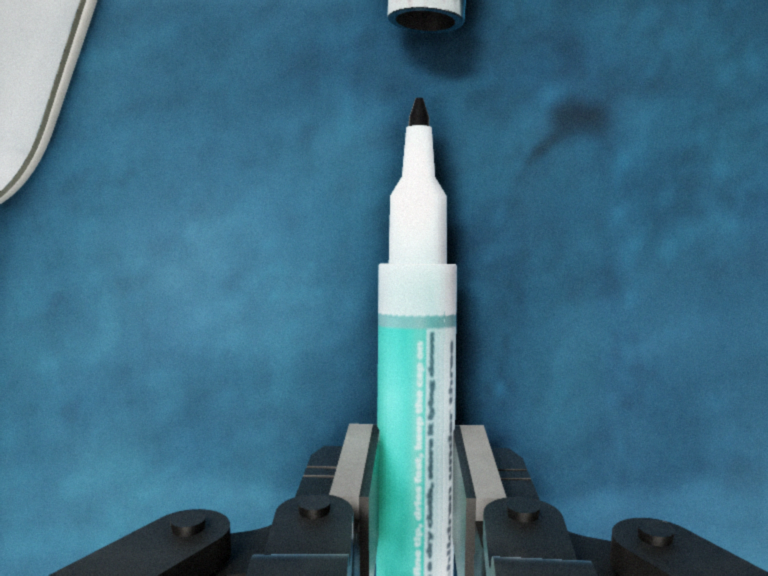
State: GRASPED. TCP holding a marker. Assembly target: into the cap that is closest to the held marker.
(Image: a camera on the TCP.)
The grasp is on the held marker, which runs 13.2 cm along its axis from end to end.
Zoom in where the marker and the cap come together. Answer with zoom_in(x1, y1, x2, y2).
zoom_in(290, 0, 580, 290)
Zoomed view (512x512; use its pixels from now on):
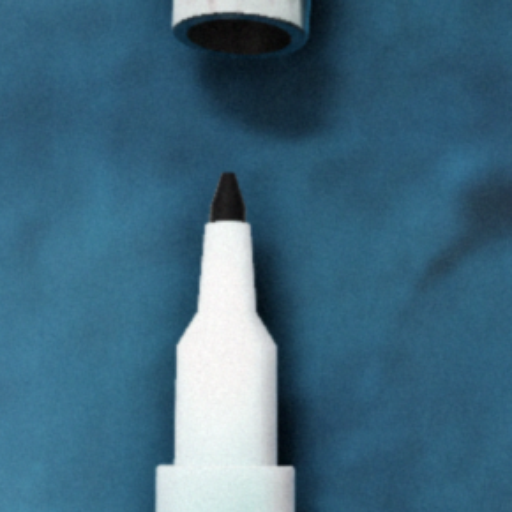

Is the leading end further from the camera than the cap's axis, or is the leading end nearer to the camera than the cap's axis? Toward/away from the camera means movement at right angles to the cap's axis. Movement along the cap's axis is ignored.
nearer

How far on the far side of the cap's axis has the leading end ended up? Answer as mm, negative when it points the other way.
-2

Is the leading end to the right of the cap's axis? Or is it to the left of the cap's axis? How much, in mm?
0 mm

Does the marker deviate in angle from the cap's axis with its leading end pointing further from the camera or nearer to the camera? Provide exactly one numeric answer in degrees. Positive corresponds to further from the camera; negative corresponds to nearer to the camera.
0

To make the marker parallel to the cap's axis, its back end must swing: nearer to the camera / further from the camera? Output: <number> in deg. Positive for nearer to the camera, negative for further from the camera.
0

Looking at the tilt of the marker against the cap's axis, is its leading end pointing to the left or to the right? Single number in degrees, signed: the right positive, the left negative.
-4
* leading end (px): [228, 173]
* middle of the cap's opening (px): [239, 37]
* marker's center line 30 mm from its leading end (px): [225, 431]
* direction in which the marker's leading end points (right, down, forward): [0.01, -1.00, -0.03]
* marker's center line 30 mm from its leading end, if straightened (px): [209, 431]
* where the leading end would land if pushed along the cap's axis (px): [238, 31]
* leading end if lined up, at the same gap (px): [228, 177]
